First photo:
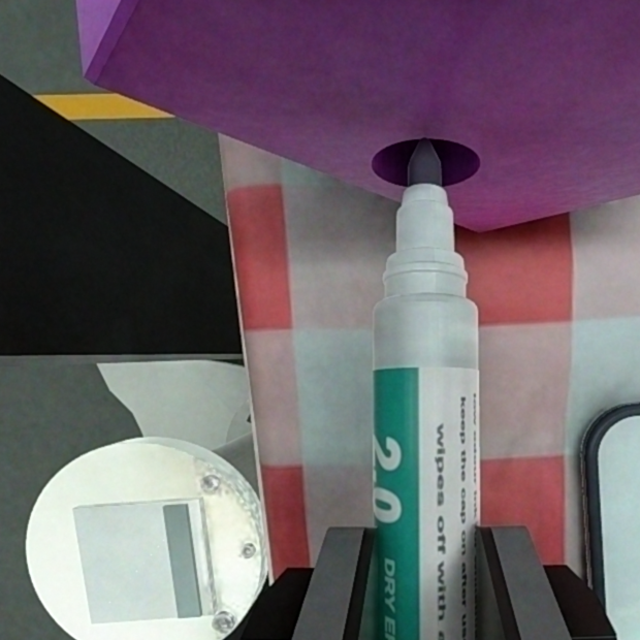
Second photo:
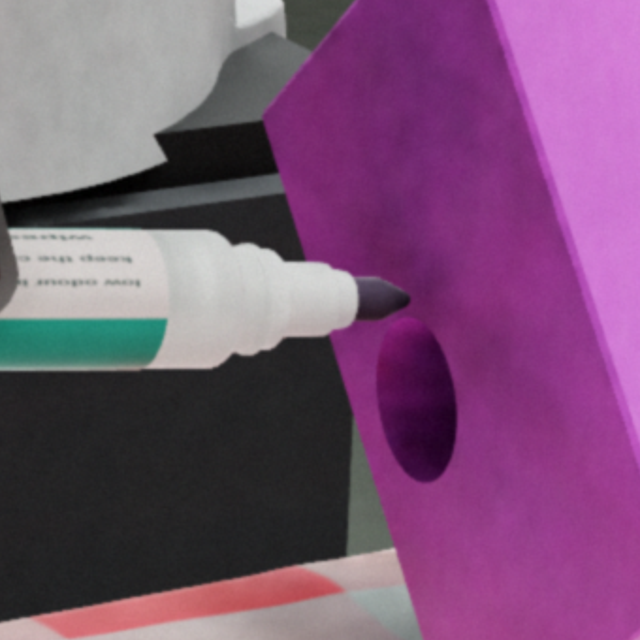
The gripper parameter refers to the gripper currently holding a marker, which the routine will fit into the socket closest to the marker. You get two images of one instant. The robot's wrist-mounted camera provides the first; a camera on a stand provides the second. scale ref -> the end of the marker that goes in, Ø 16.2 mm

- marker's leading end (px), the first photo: [424, 139]
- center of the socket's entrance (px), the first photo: [425, 166]
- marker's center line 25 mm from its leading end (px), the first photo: [425, 299]
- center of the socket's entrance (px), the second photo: [416, 400]
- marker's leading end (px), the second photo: [408, 299]
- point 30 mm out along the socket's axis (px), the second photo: [193, 431]
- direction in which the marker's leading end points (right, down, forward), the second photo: [0.84, -0.01, 0.53]
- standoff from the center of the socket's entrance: 2 mm
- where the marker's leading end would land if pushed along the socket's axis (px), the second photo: [419, 297]
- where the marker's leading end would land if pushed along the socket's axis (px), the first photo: [424, 129]

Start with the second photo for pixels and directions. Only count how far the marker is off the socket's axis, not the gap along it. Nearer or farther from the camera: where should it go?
farther

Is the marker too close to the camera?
Yes.

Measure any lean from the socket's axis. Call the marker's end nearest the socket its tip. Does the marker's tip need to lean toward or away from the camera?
It needs to lean toward the camera.

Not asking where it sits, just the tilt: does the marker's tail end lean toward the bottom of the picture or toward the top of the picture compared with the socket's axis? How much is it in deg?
6° up
